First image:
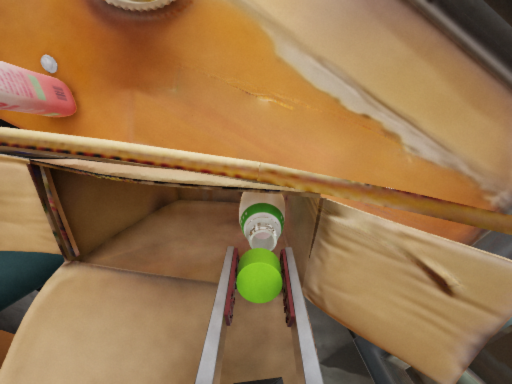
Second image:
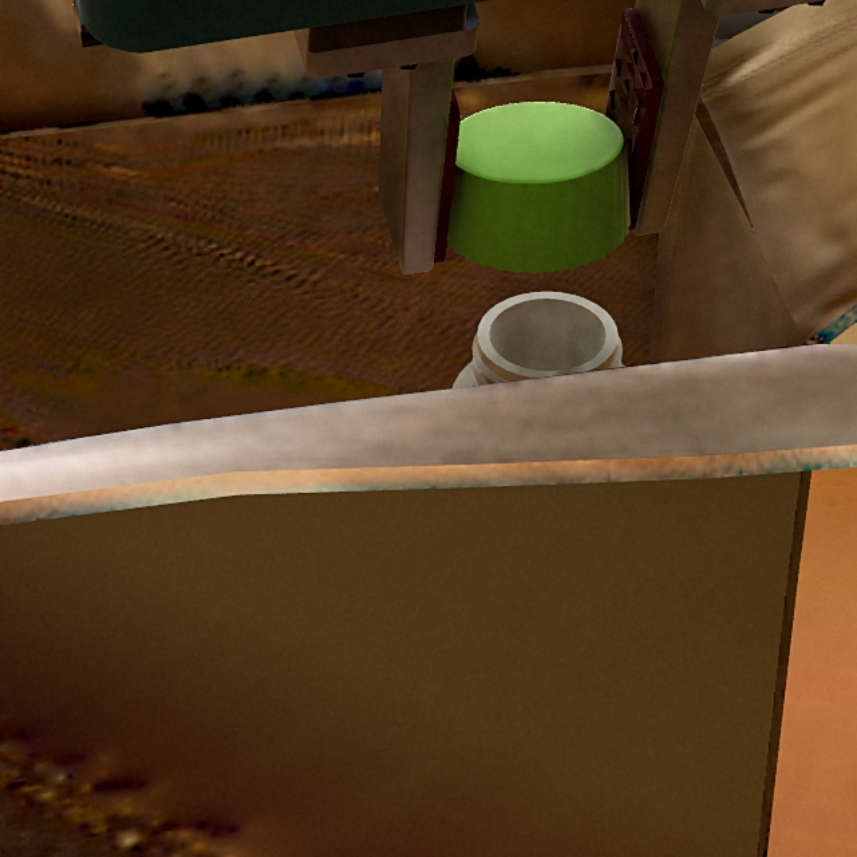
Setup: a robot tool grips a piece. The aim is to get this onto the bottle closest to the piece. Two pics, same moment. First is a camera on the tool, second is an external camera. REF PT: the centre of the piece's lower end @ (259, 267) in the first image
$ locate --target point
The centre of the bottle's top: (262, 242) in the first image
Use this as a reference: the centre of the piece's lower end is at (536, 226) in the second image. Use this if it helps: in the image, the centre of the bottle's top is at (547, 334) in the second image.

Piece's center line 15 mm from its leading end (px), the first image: (259, 282)
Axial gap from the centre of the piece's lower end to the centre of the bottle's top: 26.4 mm
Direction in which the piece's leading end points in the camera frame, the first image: [0.02, -0.17, 0.99]
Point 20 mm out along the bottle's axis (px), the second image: (549, 242)
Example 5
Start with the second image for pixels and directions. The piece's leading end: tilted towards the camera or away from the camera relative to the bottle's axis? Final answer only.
Towards
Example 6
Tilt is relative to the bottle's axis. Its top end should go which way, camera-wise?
Toward the camera.
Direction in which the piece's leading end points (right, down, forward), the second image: [0.05, 0.84, 0.54]
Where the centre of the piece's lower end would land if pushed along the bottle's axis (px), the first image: (259, 245)
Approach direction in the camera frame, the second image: [0.01, 0.76, 0.65]
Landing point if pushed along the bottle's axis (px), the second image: (534, 348)
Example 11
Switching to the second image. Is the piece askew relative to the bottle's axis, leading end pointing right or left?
Right
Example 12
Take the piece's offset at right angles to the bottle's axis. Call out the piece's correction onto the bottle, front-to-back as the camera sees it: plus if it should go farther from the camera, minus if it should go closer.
+4.1 mm
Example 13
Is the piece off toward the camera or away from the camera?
toward the camera
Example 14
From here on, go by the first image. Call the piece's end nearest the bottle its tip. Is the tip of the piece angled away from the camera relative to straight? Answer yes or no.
yes
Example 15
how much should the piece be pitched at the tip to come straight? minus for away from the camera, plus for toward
+8°
